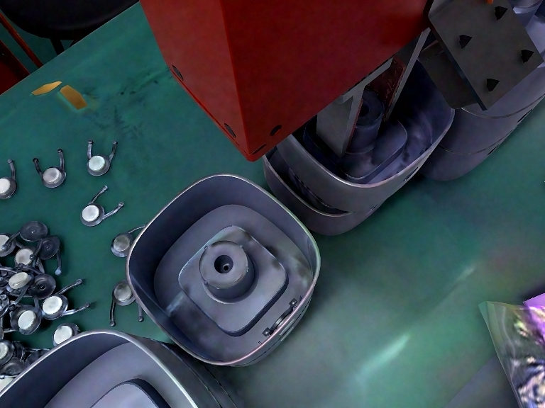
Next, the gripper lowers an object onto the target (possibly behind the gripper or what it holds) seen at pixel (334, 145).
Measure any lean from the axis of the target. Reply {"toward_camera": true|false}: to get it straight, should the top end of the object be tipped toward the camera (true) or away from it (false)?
{"toward_camera": false}
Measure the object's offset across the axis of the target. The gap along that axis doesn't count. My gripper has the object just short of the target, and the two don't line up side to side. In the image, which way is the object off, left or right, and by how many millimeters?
Right, 9 mm
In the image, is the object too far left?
No
